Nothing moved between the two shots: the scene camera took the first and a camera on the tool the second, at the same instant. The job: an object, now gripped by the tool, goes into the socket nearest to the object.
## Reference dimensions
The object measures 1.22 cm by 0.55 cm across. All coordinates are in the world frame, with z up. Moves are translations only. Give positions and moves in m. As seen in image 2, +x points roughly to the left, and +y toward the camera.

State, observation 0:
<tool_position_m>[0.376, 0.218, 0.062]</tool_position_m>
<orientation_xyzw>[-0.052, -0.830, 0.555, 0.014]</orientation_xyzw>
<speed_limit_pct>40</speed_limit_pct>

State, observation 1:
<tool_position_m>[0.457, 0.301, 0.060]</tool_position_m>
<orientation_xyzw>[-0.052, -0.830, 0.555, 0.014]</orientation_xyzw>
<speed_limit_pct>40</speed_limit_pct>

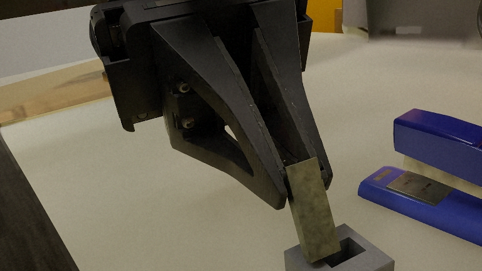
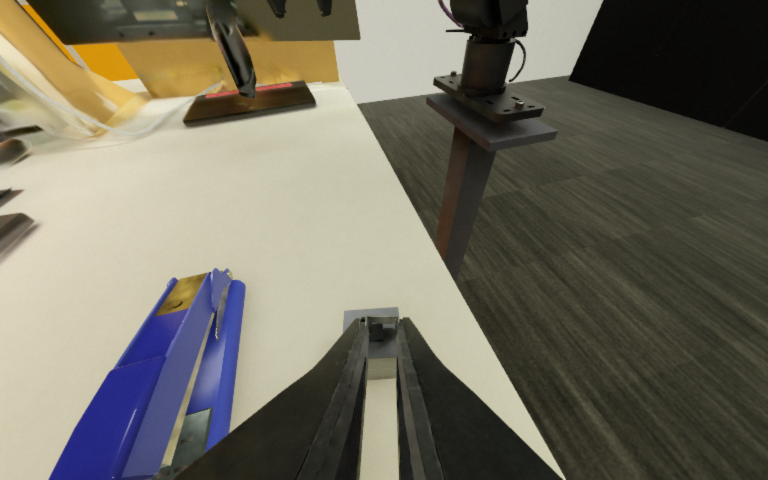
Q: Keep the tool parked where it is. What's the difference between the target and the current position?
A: [0.000, 0.000, 0.000]
